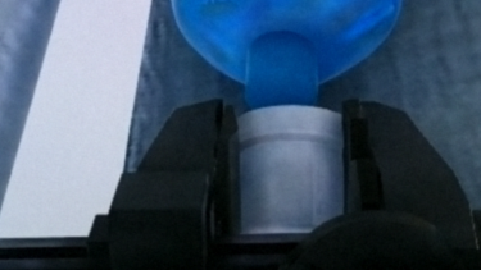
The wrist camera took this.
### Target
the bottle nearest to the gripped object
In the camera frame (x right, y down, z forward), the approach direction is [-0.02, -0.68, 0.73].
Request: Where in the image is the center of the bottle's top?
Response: (281, 95)
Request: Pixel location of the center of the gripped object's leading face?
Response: (292, 127)
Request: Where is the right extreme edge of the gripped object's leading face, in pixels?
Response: (353, 128)
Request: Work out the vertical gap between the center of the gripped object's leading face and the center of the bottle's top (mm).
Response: 7.7 mm
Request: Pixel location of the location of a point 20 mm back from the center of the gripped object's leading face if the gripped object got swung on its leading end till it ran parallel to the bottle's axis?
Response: (290, 205)
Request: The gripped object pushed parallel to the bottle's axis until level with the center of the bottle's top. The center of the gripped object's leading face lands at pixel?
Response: (292, 100)
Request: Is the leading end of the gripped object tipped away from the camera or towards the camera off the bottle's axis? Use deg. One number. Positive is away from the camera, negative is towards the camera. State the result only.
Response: -21
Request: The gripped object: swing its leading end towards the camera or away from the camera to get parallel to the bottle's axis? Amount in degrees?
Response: Away, 21°
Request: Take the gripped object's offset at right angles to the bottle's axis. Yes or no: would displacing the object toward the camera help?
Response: Yes
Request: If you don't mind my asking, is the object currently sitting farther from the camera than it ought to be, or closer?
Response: farther
